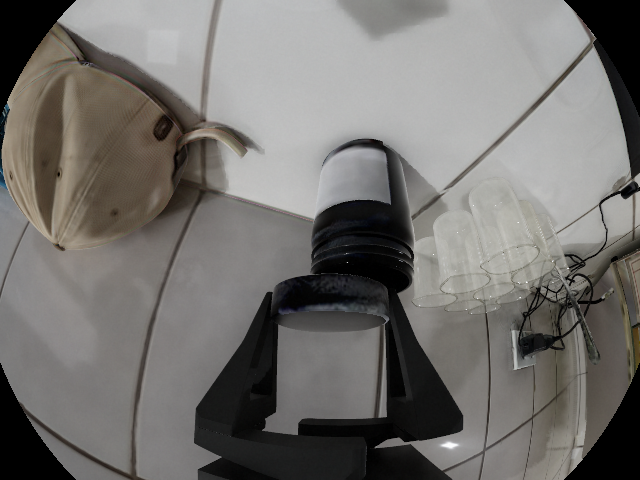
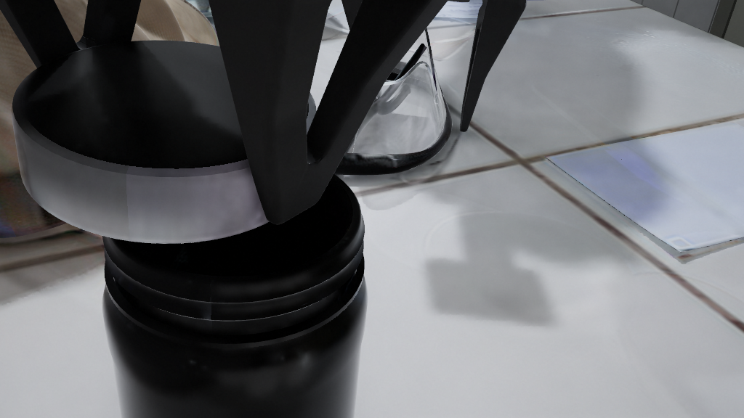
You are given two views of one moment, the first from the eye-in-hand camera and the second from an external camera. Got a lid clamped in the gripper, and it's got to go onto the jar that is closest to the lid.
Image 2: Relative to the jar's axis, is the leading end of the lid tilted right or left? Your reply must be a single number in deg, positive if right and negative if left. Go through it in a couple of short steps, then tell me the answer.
Leading end at [173, 159]
10 mm back along its center line: [172, 122]
If it were straight, that would be at [170, 121]
The difference has a component of 2.2 px right
At about 4.56 px/mm, that's 2.2 / 4.56 = 0.5 mm
Its tail end leans asin(0.5 / 10) = 3° that way, so its leading end points left
Answer: -3
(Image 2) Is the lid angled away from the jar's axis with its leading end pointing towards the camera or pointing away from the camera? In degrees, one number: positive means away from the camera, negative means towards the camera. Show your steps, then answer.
If it were straight, the lid would be seen about 61° from end-on
It's seen about 58° from end-on
Its tail end leans 61 - 58 = 3° towards the camera, so its leading end points away from the camera
Answer: 3
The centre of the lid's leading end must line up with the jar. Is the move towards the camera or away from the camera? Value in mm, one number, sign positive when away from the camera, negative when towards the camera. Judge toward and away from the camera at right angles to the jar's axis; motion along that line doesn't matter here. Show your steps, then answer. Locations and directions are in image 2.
Image 2: leading end at [173, 159], jar at [237, 205]
Image 1: leading end at [330, 295], jar at [361, 284]
Let g be the gap along the axis, d the offset away from image 2's camera, and s the offset to the right in image 2
s ≈ -14.0 mm
In image 2 it looks 11.2 mm out along the axis: 0.84 g + 0.54 d + 0.03 s = 11.2
In image 1 it looks 6.8 mm out along the axis: 0.94 g - 0.25 d - 0.25 s = 6.8
Solving: g = 6.5 mm, d = 11.4 mm
Answer: -11.4
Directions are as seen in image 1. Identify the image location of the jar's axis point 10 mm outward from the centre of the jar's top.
[361, 301]
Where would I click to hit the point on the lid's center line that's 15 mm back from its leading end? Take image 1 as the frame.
[329, 321]
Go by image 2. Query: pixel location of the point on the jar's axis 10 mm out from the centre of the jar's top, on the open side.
[236, 168]
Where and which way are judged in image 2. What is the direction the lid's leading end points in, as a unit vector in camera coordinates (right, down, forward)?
[-0.14, 0.81, 0.57]
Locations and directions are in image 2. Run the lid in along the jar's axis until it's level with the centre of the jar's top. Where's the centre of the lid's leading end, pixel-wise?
[174, 183]
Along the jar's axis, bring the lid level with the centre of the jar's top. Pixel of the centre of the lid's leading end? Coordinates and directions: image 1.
[331, 284]
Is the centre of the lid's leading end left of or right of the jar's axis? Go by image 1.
left
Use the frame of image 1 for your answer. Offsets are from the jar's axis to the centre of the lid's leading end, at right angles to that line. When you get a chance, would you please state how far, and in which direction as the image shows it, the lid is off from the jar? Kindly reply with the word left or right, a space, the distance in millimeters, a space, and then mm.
left 17.6 mm
